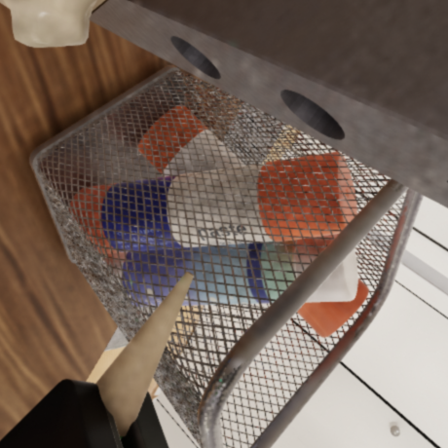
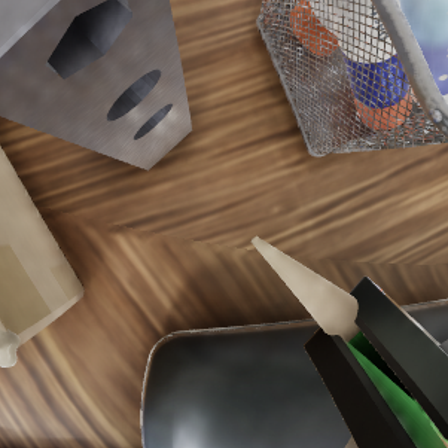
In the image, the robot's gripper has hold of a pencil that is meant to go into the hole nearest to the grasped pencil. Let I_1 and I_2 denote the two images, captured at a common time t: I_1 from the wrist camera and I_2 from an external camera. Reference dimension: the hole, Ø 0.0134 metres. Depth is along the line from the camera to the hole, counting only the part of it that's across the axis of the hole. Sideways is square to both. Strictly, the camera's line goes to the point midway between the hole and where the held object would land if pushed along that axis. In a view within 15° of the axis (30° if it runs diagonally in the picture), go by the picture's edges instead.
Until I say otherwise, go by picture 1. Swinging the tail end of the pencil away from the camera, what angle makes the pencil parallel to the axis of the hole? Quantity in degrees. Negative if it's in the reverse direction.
-5
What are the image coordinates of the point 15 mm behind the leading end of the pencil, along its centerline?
(140, 357)
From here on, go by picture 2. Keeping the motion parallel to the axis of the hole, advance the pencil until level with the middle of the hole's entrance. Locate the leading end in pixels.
(128, 99)
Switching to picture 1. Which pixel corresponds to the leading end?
(190, 273)
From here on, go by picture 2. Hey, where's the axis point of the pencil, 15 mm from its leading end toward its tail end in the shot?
(314, 292)
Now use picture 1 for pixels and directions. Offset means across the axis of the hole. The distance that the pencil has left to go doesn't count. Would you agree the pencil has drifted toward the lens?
Yes
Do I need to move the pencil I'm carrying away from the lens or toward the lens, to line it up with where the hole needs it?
I need to move it away from the lens.
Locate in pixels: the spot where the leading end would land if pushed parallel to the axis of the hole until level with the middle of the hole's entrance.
(313, 112)
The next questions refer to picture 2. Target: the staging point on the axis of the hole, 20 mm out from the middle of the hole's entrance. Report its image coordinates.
(209, 177)
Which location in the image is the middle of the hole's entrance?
(134, 95)
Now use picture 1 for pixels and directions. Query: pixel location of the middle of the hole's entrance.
(311, 115)
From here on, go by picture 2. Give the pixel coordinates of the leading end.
(253, 238)
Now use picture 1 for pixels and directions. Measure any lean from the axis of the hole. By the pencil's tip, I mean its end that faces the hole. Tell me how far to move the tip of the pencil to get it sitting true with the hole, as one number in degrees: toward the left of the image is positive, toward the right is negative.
-7°
